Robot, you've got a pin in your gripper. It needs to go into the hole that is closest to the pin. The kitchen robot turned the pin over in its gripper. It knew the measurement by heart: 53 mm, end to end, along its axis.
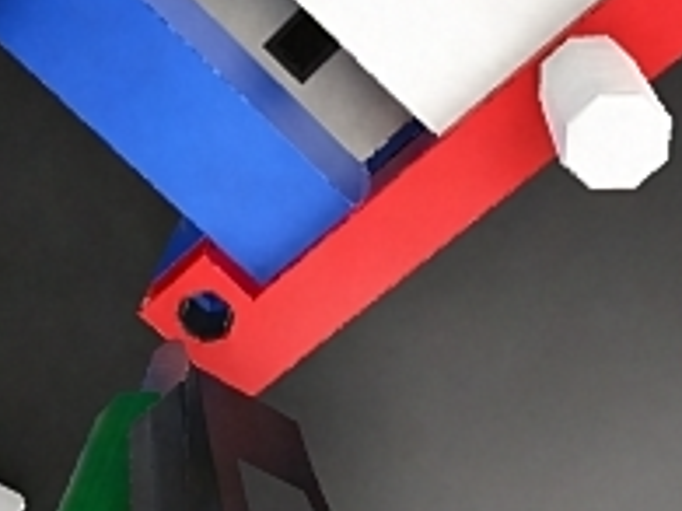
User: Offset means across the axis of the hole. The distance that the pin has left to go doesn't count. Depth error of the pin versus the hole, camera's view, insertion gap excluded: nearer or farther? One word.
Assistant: farther
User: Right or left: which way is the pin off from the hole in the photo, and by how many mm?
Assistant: Left, 2.8 mm
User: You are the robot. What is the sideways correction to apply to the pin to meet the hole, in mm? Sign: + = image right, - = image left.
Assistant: +2.8 mm
